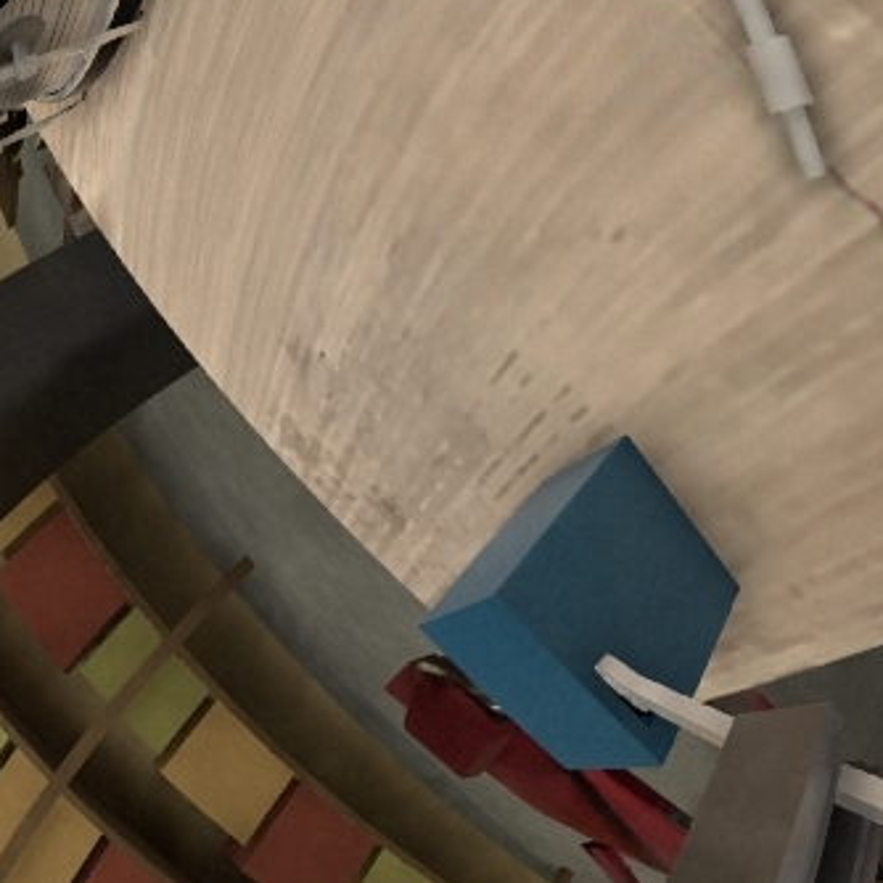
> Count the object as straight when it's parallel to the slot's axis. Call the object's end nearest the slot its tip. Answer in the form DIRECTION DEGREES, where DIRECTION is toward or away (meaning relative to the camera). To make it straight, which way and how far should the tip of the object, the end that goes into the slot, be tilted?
toward 19
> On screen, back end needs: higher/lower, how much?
Higher, 18°
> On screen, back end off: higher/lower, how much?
Lower, 18°
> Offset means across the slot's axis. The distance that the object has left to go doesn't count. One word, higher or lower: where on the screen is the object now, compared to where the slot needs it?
higher
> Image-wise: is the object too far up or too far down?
Too far up
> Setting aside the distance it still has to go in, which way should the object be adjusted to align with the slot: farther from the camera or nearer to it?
Farther
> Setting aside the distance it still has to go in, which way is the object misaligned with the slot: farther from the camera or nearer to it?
Nearer
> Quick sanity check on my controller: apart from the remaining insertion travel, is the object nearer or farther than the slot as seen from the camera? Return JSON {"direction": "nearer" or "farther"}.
{"direction": "nearer"}
